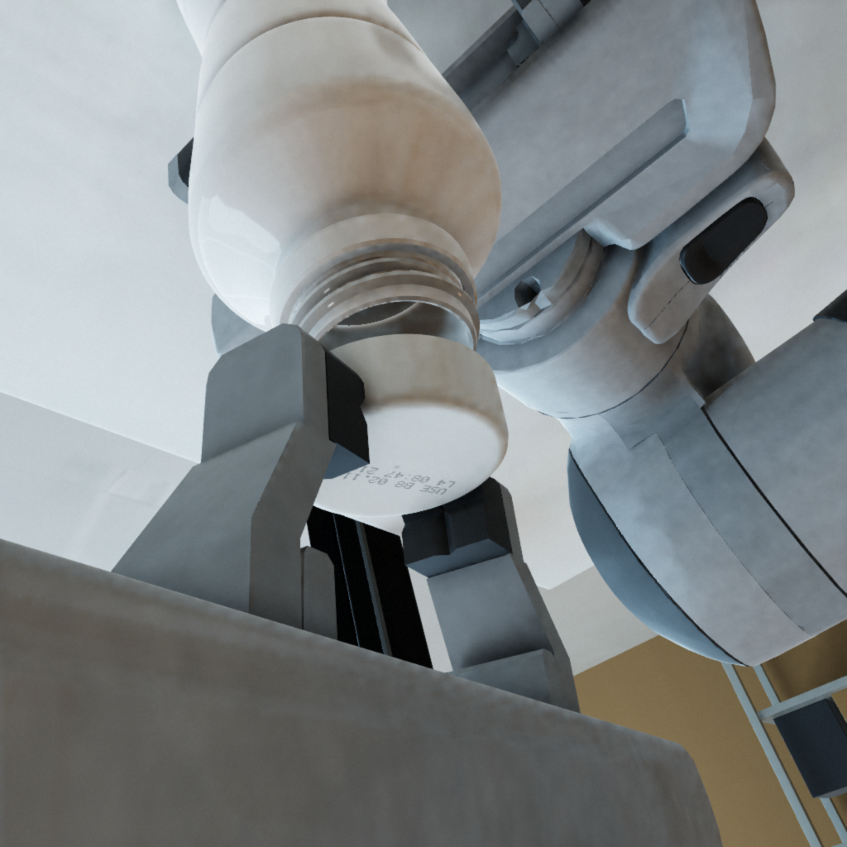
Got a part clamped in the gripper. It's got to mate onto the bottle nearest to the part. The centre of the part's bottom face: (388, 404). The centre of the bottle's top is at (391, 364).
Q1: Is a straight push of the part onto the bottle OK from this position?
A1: Not yet. Swing the part's rear end 5° right and 3° closer to the camera, pivoting on its leading end. Shift the part 2.4 mm right. Then guide it straight on.
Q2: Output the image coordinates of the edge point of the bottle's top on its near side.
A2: (373, 299)
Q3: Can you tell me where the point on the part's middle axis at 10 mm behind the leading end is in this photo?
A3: (396, 452)
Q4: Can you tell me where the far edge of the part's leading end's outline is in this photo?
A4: (404, 458)
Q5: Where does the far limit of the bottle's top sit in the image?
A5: (405, 416)
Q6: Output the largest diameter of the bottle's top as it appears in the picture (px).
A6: 183
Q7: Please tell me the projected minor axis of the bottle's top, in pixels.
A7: 120
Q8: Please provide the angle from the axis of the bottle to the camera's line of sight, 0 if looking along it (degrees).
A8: 49
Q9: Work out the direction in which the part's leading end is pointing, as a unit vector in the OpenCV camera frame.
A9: [-0.16, -0.82, 0.55]
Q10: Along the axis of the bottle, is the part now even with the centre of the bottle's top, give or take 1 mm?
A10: No
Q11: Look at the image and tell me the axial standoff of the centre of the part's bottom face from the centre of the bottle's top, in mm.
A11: 8.8
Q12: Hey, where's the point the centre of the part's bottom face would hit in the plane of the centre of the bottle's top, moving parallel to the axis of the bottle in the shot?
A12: (378, 368)
